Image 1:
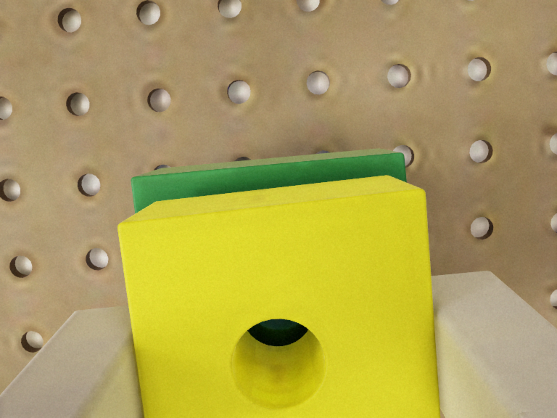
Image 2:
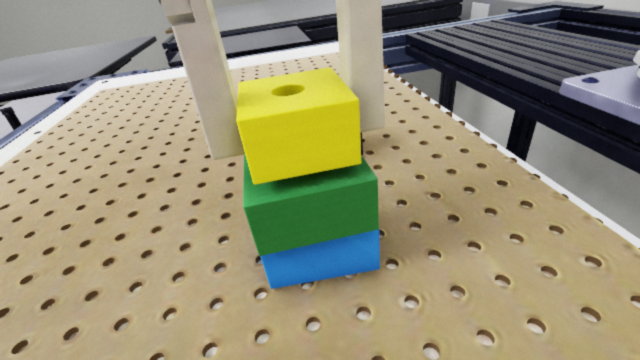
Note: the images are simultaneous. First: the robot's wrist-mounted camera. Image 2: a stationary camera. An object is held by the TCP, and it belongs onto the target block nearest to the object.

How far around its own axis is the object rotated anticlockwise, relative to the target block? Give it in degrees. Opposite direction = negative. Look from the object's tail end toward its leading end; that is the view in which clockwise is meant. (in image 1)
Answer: 1
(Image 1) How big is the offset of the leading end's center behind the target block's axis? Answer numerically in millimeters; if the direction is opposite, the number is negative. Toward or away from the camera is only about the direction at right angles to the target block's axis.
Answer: 0.0
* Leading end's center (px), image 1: (284, 310)
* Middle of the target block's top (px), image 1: (283, 302)
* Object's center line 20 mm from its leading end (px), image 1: (286, 343)
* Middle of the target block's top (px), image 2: (301, 158)
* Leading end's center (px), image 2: (300, 147)
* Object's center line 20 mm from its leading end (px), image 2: (294, 110)
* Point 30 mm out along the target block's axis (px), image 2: (292, 103)
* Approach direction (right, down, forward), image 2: [0.12, 0.82, 0.56]
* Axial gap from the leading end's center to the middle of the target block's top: 6.5 mm
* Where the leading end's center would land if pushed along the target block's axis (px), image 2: (302, 158)
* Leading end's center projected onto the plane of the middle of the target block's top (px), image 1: (284, 301)
